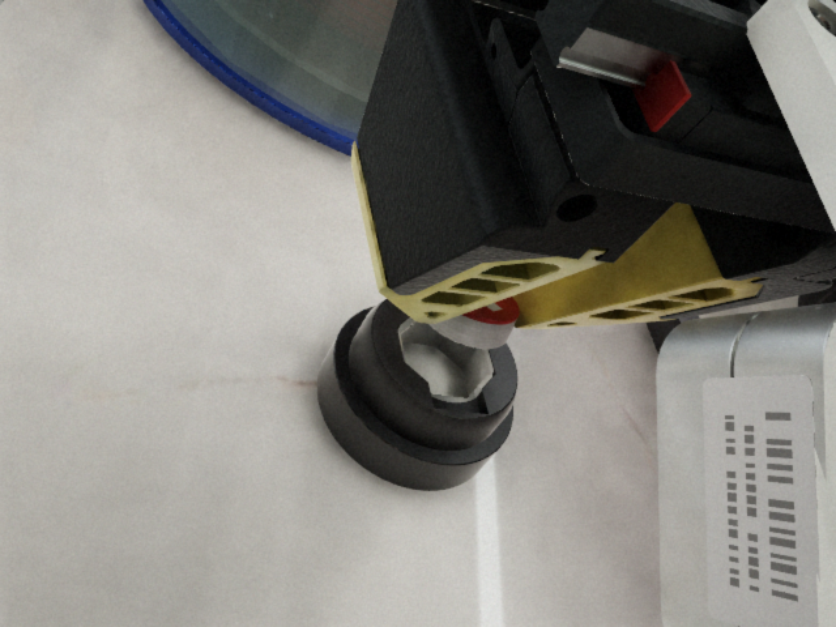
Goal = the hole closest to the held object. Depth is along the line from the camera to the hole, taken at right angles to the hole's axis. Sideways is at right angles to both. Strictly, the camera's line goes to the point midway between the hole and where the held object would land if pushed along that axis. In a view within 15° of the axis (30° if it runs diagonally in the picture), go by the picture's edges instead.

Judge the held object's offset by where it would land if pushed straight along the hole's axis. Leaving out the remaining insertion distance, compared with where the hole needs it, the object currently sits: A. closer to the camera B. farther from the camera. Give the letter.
A
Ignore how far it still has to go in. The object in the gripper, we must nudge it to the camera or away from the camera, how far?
Away from the camera, 5 mm.
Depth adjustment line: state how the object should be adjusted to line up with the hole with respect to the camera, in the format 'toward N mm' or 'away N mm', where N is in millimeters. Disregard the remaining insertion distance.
away 5 mm
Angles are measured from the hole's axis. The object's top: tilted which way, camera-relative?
Away from the camera.
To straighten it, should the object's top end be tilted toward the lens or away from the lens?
Toward the lens, 12 degrees.
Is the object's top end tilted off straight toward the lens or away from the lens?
Away from the lens, 12 degrees.
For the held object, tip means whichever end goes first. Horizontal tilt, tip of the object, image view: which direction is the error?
Right
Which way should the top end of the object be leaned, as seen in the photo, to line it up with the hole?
Right
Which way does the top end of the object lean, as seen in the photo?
Left
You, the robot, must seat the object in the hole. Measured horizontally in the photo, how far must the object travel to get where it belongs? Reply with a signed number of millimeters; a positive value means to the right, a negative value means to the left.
+2 mm
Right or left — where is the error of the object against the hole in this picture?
Left
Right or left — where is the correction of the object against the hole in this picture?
Right
